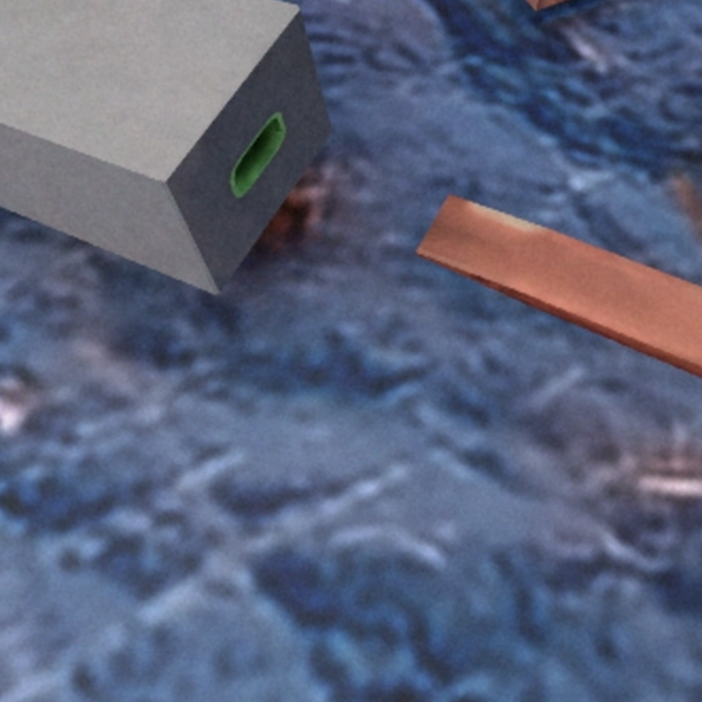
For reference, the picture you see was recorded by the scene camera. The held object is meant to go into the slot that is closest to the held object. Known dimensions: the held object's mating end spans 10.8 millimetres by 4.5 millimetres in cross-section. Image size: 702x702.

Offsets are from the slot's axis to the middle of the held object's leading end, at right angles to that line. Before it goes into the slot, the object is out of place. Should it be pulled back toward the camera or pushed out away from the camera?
Pulled back
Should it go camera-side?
Yes.
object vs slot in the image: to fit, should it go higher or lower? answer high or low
high
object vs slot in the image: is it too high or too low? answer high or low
low
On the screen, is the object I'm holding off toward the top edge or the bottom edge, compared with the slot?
bottom
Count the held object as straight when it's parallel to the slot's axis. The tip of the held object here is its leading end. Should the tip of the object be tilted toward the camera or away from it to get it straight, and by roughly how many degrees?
Away from the camera, 7°
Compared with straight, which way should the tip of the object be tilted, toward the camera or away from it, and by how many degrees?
Away from the camera, 7°
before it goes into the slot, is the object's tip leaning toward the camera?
yes
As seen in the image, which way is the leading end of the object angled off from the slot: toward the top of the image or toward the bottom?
top
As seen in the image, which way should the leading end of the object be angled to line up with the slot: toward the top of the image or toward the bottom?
bottom
